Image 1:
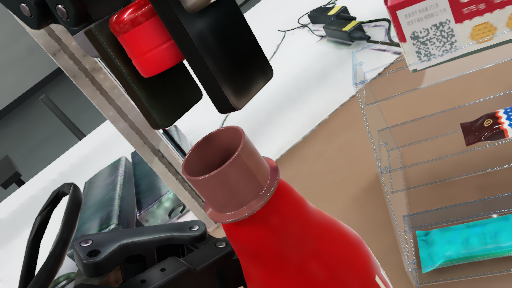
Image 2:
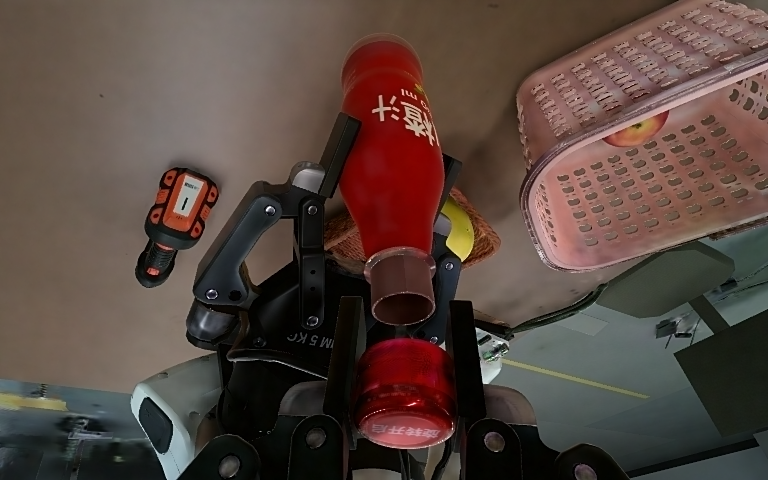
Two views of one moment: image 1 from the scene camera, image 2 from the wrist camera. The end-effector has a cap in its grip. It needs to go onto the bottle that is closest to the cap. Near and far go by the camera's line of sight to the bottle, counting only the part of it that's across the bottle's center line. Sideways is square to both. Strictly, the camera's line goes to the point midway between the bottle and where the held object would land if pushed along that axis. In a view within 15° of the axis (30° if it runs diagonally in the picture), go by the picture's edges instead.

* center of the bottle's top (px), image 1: (212, 150)
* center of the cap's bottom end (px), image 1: (182, 52)
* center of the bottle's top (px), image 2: (403, 309)
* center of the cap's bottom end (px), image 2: (405, 365)
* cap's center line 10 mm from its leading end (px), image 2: (405, 397)
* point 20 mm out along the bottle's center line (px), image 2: (408, 361)
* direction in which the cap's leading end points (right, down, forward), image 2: [0.04, -0.66, 0.75]
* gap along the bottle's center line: 28 mm
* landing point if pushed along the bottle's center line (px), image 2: (398, 287)
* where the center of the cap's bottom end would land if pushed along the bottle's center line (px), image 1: (229, 119)

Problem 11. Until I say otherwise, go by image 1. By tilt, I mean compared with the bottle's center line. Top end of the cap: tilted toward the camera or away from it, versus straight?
Away

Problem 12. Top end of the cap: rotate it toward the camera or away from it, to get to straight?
Toward

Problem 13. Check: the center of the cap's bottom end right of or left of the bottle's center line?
right

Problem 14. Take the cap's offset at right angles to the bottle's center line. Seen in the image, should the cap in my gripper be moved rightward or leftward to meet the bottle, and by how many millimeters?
Leftward, 11 mm

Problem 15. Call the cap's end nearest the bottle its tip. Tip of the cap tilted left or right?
Left

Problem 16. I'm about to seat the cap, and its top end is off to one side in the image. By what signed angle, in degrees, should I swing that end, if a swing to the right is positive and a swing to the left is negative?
-3°

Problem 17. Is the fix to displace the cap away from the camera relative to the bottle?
No
